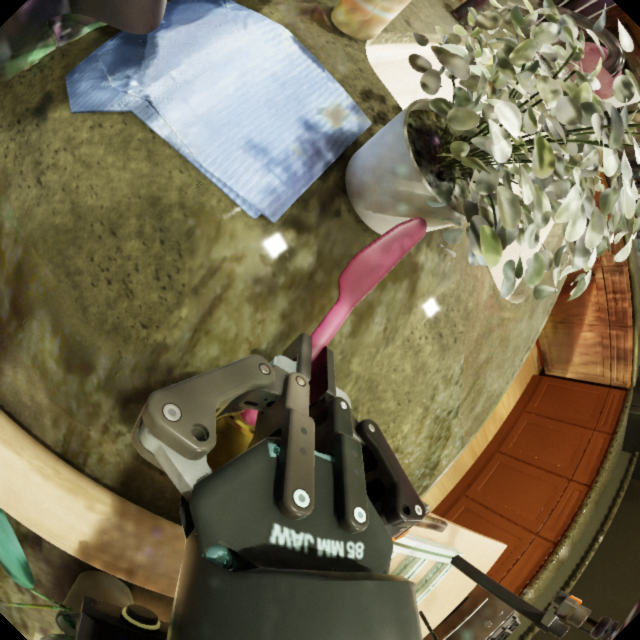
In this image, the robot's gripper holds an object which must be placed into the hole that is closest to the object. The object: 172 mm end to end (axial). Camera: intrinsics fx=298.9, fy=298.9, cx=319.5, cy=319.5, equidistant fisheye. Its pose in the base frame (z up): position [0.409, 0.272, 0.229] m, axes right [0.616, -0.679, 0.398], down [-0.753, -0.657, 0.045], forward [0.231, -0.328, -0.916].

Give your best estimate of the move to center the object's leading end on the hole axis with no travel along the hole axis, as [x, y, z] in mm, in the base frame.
[0.0, 0.3, 0.3]
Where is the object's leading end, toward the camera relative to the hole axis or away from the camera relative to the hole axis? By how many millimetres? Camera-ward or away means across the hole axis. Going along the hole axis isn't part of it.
Unclear from this view: somewhere between 11.0 mm toward and 3.0 mm away. I'd look again from closer, or from another side.
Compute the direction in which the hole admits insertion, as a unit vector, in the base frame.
[-1.00, 0.00, 0.00]
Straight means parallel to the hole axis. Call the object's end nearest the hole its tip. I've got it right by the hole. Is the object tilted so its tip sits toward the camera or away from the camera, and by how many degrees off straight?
Tip away from the camera, 12°
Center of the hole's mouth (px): (244,425)
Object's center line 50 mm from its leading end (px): (296,362)
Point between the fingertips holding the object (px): (307,352)
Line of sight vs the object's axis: 67 deg
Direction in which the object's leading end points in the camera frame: [-0.63, 0.77, -0.02]
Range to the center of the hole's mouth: 19.0 cm
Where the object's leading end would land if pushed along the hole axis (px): (244,426)
